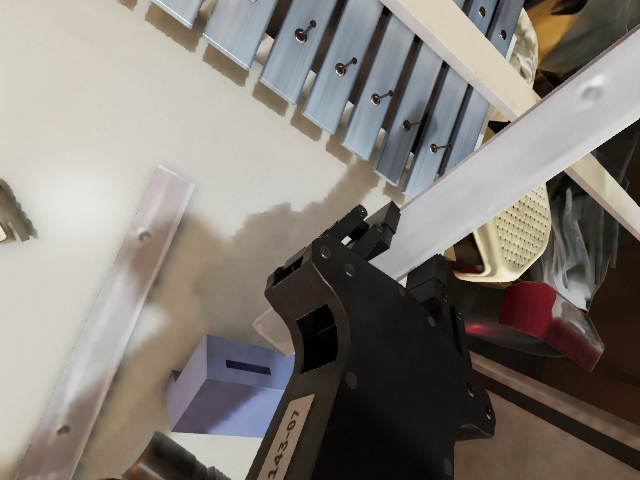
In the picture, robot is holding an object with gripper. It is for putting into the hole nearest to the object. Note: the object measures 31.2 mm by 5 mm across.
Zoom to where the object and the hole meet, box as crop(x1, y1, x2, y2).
crop(150, 160, 450, 460)
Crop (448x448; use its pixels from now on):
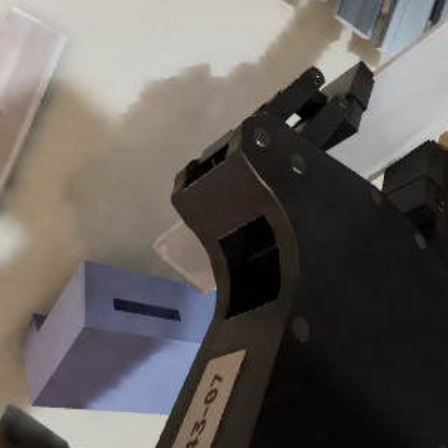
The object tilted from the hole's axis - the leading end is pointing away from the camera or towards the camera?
Away
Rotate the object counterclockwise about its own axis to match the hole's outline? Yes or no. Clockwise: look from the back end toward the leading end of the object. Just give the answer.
Yes
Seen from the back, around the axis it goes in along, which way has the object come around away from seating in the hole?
Clockwise
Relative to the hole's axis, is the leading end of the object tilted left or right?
Left
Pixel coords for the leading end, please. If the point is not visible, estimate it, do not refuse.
(178, 269)
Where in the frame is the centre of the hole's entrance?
(148, 310)
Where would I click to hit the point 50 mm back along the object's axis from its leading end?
(261, 210)
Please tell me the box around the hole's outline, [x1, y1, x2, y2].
[113, 297, 181, 321]
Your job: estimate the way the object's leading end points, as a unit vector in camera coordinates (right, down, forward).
[-0.70, 0.58, 0.41]
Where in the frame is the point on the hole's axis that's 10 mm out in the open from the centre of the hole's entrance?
(159, 294)
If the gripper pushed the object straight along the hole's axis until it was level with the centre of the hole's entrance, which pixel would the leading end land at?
(149, 310)
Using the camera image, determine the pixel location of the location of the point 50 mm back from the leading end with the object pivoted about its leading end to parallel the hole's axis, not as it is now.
(241, 180)
